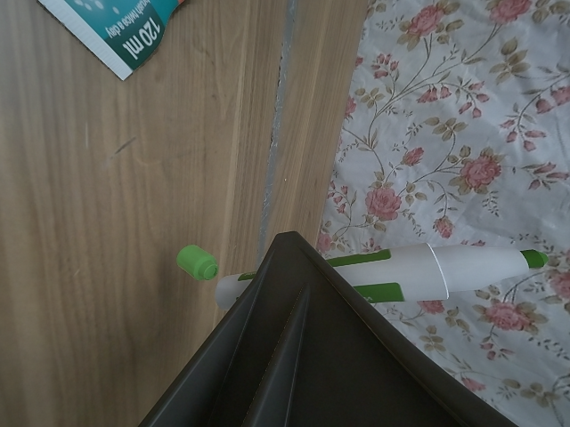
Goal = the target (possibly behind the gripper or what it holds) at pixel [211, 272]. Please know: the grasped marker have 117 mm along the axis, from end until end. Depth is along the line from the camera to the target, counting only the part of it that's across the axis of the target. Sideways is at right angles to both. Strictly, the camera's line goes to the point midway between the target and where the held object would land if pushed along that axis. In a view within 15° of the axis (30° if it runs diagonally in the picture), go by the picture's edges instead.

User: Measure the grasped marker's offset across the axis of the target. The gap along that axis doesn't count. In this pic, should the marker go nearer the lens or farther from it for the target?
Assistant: Farther
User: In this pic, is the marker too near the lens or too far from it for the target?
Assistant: Too near
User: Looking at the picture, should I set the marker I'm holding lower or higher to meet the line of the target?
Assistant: higher
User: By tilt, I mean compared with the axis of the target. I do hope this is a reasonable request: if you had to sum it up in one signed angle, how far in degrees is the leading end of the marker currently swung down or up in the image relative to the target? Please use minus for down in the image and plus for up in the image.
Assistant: -27°
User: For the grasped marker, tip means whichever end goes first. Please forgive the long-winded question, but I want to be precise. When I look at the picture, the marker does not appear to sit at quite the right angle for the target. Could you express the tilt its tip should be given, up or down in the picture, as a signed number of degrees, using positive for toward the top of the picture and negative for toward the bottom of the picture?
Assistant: +27°
